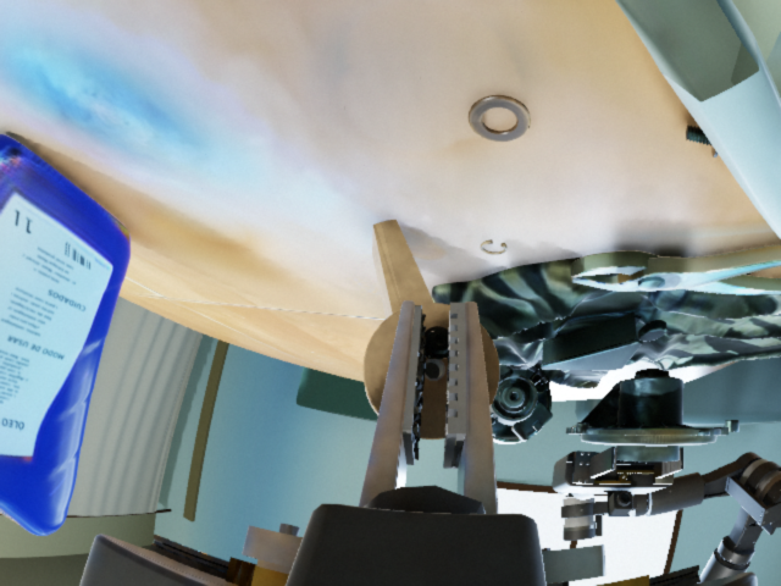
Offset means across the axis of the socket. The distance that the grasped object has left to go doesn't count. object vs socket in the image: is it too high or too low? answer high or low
high
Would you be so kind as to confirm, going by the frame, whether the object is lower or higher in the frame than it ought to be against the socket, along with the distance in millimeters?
Higher, 3.0 mm
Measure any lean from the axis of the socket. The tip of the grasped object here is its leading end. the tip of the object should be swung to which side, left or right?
right
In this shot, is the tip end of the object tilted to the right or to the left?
It's tilted to the left.
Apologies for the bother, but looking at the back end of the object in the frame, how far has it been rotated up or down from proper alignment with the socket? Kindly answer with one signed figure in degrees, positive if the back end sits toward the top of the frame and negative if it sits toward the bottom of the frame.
+9°
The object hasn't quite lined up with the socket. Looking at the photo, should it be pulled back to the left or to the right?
It should be pulled back to the right.
